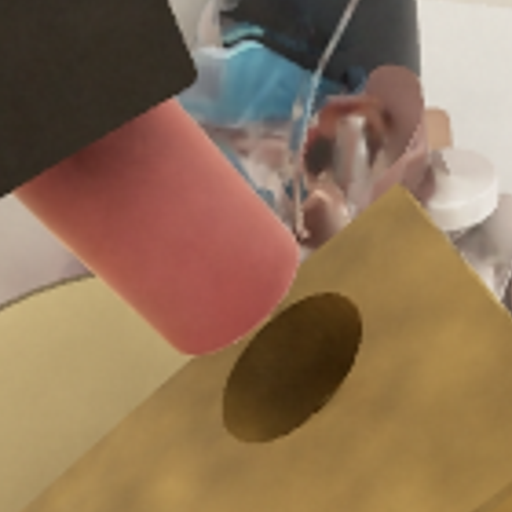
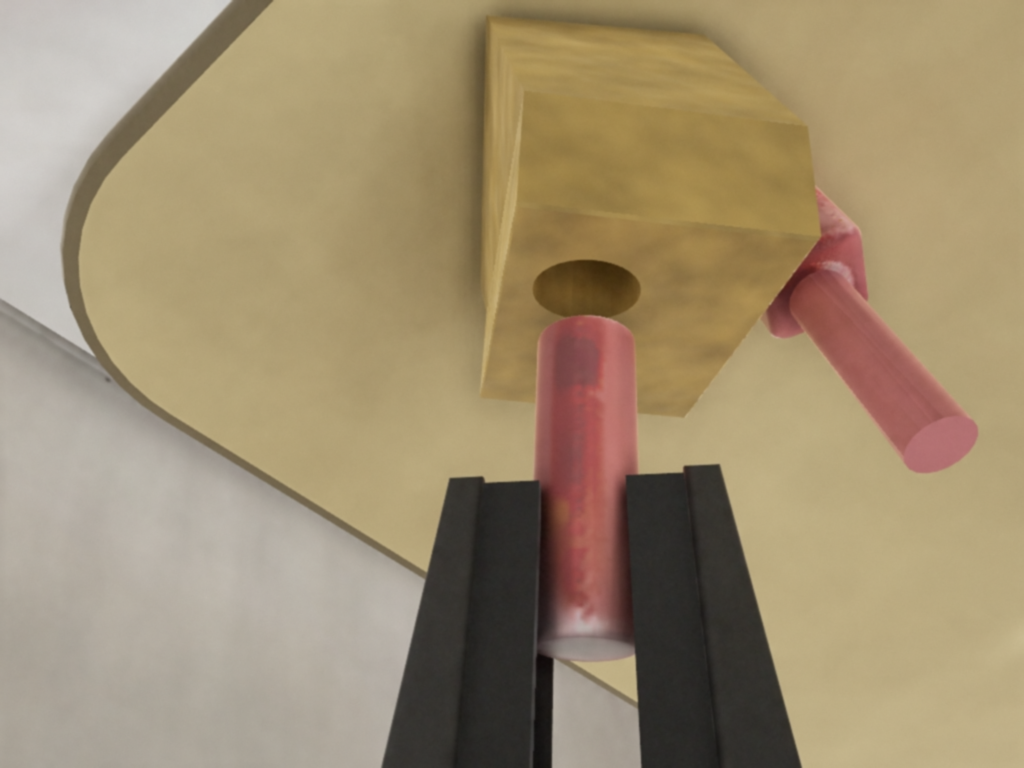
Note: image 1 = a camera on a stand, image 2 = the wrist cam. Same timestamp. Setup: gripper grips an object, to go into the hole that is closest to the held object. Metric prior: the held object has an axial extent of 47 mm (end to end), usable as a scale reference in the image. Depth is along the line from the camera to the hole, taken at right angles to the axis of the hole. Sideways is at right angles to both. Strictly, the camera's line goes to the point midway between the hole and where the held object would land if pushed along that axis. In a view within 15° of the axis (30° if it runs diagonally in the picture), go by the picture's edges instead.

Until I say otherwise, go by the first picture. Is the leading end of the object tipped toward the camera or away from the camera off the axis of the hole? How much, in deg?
1° away
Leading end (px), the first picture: (240, 299)
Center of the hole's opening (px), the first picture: (289, 365)
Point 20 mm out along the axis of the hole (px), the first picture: (148, 241)
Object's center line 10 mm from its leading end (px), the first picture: (174, 227)
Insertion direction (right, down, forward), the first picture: [0.58, 0.54, 0.61]
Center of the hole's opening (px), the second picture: (586, 291)
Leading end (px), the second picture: (586, 337)
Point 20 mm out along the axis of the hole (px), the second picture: (583, 405)
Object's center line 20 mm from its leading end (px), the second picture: (586, 455)
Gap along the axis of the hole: 9.3 mm
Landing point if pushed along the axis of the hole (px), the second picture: (587, 285)
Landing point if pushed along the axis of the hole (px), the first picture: (301, 354)
